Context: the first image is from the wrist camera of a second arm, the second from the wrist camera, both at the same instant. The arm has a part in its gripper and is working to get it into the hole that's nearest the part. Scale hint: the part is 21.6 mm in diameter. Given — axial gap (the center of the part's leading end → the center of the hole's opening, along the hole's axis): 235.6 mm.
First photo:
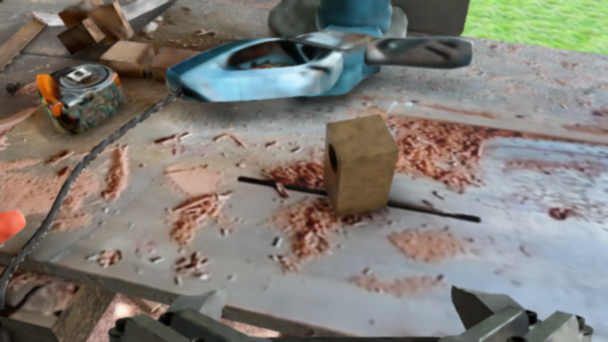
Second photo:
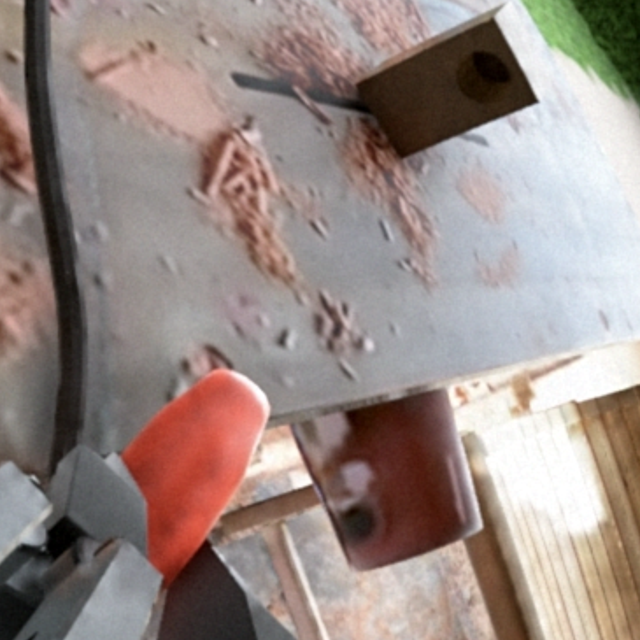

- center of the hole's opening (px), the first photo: (332, 158)
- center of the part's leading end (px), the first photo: (19, 218)
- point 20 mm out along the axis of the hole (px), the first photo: (308, 162)
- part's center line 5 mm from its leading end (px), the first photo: (12, 221)
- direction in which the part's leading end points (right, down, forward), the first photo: [0.90, -0.42, 0.06]
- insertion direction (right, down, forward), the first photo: [0.97, -0.19, 0.17]
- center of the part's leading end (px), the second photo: (239, 394)
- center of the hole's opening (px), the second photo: (482, 77)
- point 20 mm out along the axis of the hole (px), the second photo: (473, 89)
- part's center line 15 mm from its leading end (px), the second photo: (196, 450)
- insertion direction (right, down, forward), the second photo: [0.49, -0.64, 0.59]
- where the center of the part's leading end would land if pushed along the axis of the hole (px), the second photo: (481, 78)
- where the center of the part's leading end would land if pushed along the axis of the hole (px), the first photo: (332, 158)

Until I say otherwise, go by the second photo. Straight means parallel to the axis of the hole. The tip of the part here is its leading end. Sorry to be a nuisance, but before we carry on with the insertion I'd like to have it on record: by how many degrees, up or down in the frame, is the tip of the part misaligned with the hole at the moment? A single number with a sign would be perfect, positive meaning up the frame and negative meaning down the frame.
+14°

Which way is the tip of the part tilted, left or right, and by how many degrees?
Right, 6 degrees

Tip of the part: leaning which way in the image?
Right

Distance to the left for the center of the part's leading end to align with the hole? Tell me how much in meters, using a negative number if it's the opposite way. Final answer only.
0.000
